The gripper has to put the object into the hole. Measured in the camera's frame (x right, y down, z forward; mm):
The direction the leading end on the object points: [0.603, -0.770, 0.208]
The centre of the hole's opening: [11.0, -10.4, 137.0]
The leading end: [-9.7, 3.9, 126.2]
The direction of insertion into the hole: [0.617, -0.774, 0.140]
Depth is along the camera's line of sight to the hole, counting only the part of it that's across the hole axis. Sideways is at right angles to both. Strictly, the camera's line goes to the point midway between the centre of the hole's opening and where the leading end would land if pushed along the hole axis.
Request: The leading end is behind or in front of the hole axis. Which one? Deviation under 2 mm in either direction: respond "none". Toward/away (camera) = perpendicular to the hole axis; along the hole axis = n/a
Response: in front
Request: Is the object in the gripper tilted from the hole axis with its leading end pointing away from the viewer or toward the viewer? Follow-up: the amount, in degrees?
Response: away, 4°
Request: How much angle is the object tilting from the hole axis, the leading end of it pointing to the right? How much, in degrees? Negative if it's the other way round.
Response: 0
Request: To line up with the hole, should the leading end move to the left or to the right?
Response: right
